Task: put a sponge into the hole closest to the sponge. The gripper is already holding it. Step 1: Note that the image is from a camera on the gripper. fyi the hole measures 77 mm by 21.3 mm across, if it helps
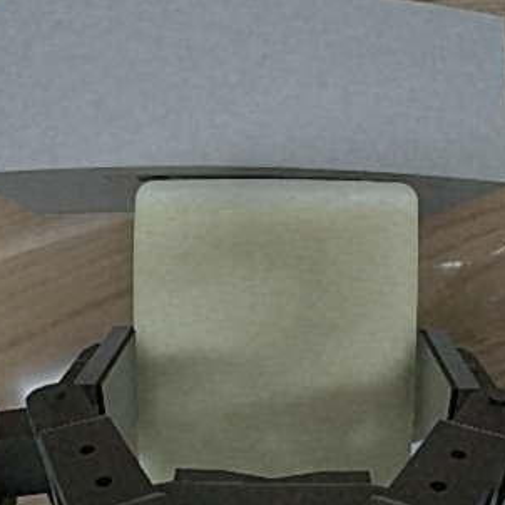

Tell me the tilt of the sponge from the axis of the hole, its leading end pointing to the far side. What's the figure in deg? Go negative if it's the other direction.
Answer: -1
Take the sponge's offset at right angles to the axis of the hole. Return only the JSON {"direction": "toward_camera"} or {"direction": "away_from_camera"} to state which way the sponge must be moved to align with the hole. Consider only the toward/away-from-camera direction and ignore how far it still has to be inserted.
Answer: {"direction": "away_from_camera"}
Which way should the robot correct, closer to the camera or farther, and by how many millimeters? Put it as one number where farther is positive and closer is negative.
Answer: +7.8 mm
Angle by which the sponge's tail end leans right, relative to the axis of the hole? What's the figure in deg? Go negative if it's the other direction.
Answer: -1
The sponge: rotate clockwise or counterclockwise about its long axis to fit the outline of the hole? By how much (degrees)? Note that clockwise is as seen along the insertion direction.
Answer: 7° clockwise
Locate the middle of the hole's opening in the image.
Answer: (279, 185)
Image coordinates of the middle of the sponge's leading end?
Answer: (282, 182)
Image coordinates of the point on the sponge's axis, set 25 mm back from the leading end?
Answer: (280, 276)
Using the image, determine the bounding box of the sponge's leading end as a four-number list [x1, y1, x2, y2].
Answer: [144, 176, 412, 191]
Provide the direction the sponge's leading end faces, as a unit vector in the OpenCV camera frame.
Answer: [0.01, -1.00, -0.06]
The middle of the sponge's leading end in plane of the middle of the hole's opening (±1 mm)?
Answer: Yes
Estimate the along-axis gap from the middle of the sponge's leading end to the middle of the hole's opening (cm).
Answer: 0.10
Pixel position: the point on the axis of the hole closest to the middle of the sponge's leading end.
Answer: (279, 188)
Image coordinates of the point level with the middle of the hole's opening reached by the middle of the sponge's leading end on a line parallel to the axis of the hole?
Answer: (282, 178)
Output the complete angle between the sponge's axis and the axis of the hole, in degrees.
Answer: 1
